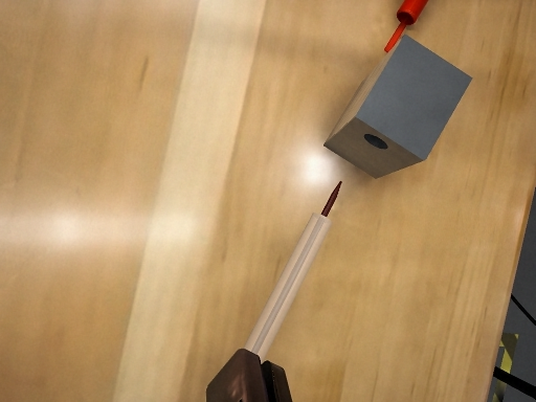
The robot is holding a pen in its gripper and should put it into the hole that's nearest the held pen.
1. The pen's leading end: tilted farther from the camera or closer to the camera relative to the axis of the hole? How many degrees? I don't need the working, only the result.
6.8° farther
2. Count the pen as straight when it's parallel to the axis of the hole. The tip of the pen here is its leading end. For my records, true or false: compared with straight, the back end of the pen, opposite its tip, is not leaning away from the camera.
True
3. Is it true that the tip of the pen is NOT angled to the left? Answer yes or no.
no
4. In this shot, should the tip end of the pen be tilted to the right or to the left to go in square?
It should be tilted to the right.
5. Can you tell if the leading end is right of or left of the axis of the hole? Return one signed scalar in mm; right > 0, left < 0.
-3.4
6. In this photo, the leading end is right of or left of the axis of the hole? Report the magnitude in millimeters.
3.4 mm left
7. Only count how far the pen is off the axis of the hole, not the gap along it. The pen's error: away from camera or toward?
Away from the camera.
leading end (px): (341, 181)
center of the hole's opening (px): (375, 141)
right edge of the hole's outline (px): (387, 148)
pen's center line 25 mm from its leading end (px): (311, 239)
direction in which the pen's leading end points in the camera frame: [0.47, -0.85, 0.24]
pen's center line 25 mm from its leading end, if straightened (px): (306, 238)
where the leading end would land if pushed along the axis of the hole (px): (364, 141)
